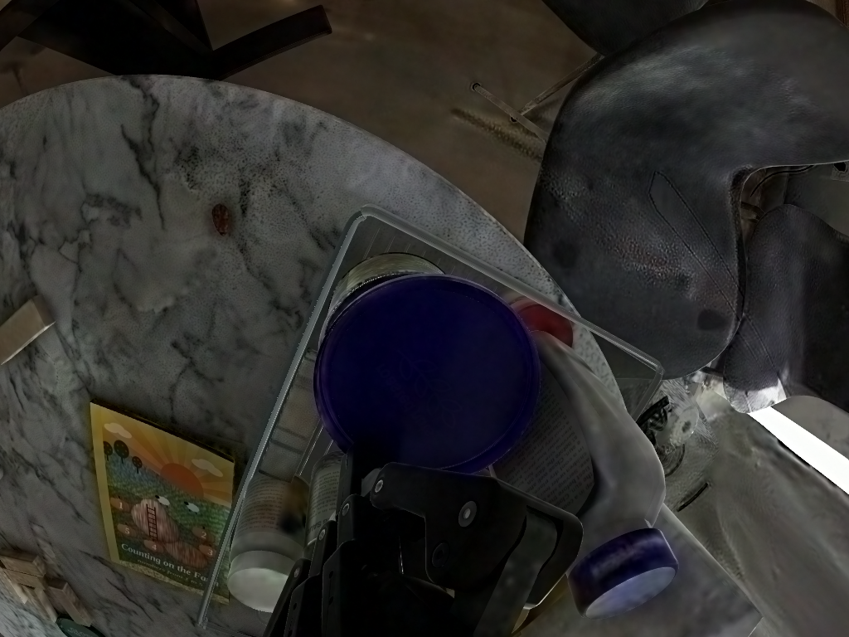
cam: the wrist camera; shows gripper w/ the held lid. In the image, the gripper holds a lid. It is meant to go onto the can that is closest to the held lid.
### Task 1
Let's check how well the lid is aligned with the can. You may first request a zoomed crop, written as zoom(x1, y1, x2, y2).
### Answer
zoom(240, 160, 610, 530)
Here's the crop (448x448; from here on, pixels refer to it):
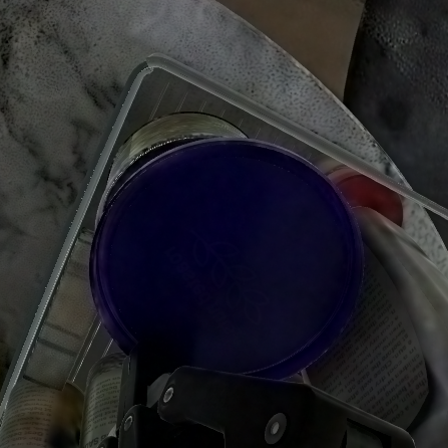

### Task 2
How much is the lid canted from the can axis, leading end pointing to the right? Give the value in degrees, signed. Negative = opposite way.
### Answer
3

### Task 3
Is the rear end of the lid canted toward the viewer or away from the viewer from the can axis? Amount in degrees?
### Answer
3° toward

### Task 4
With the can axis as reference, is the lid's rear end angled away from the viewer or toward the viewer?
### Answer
Toward

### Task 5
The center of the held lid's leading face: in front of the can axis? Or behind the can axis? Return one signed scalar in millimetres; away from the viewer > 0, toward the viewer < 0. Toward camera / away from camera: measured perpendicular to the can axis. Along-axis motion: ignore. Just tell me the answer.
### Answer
-6.2

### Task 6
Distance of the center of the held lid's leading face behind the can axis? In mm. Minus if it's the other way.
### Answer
-6.2

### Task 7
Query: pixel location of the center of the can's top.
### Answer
(199, 237)

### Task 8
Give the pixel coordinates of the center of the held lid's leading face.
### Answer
(226, 269)

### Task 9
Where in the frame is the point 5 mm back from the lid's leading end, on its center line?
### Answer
(228, 276)

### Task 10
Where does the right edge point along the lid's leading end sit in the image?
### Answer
(352, 234)

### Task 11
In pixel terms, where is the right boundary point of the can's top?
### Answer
(299, 208)

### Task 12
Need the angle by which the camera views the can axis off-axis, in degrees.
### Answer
22

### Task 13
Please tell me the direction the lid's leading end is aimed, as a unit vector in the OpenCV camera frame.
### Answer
[-0.07, -0.26, 0.96]

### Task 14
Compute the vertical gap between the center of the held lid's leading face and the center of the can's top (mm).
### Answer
47.9

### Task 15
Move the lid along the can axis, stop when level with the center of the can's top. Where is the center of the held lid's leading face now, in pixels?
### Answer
(210, 219)

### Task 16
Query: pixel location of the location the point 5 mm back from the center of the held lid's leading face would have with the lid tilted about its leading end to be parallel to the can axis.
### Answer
(229, 276)
